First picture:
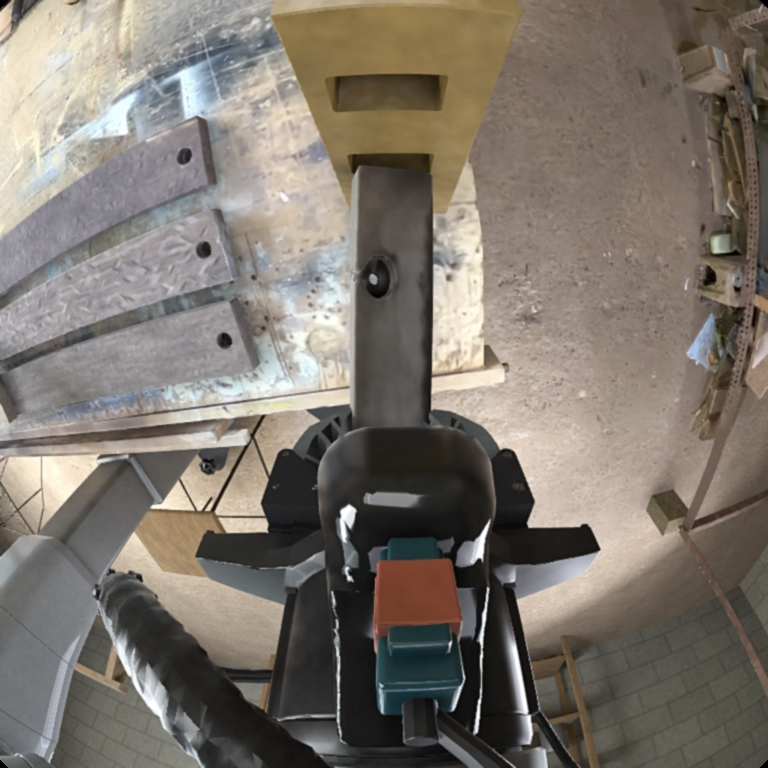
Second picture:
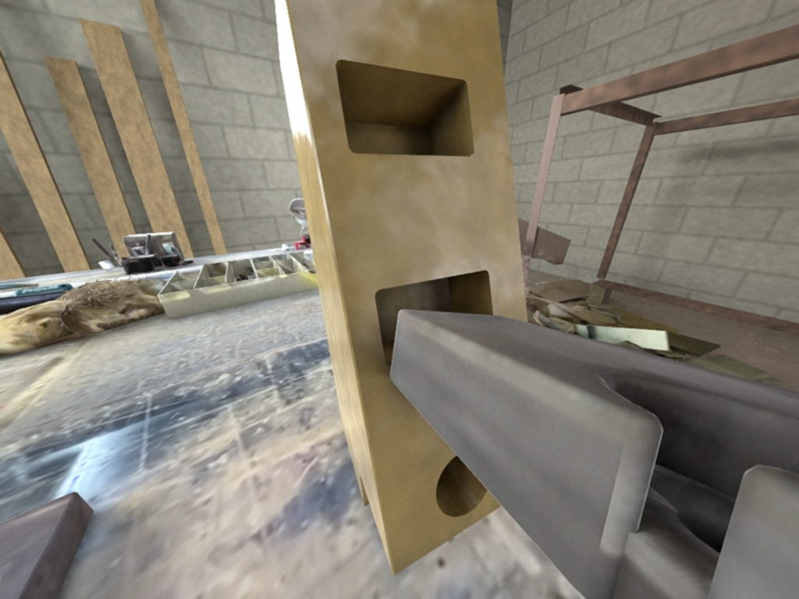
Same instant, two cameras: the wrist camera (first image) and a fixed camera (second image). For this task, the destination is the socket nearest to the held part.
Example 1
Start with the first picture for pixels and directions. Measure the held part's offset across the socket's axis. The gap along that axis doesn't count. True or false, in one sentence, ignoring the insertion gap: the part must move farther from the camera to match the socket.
False, it must not move farther from the camera.
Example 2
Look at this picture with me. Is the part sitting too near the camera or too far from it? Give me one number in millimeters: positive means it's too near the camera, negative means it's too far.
-10 mm
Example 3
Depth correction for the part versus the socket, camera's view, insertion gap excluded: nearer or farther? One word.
nearer
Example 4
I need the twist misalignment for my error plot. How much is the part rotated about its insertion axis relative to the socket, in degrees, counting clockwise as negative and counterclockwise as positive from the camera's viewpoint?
-15.2°
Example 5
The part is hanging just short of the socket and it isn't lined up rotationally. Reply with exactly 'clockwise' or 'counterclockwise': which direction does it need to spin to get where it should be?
counterclockwise
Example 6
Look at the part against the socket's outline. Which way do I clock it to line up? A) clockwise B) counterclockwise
B
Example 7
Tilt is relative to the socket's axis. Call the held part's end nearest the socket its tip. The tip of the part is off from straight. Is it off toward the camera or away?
toward
